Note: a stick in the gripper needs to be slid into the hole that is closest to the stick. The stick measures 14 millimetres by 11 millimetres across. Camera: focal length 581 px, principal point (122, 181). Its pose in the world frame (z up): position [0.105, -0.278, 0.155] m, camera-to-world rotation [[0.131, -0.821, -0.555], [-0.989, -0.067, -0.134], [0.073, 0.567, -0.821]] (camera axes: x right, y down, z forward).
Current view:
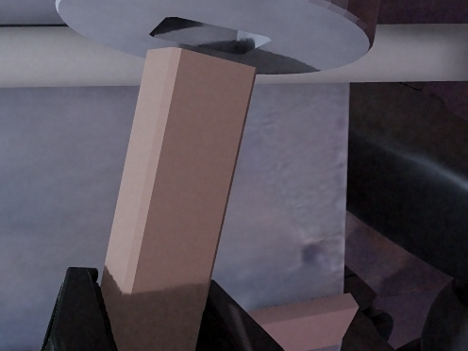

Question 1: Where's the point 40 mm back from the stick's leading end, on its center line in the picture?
(147, 314)
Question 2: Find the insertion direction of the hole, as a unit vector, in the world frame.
[0.83, -0.09, -0.55]
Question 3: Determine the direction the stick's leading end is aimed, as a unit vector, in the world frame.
[0.88, -0.11, -0.45]
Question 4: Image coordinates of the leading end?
(201, 59)
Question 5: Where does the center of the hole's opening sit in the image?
(207, 37)
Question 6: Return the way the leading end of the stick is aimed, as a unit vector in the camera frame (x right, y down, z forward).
[0.20, -0.98, -0.10]
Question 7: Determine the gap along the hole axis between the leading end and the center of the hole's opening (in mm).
3 mm
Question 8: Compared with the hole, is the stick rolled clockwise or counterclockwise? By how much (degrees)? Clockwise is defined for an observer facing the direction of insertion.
clockwise, 10.6°
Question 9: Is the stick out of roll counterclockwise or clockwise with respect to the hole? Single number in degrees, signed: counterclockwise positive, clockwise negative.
-10.6
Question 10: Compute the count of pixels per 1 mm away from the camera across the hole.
1.9
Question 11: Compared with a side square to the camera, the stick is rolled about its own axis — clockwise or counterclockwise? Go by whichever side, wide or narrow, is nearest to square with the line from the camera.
clockwise
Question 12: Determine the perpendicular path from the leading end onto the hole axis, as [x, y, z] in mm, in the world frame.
[1.0, 0.1, 1.5]
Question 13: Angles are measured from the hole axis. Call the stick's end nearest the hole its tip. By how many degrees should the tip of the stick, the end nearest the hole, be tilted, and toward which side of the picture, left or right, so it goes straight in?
2.9° to the left
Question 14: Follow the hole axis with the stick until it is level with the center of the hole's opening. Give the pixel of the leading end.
(204, 40)
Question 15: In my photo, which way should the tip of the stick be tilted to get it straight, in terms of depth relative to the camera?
Away from the camera
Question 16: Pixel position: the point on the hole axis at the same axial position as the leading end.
(204, 56)
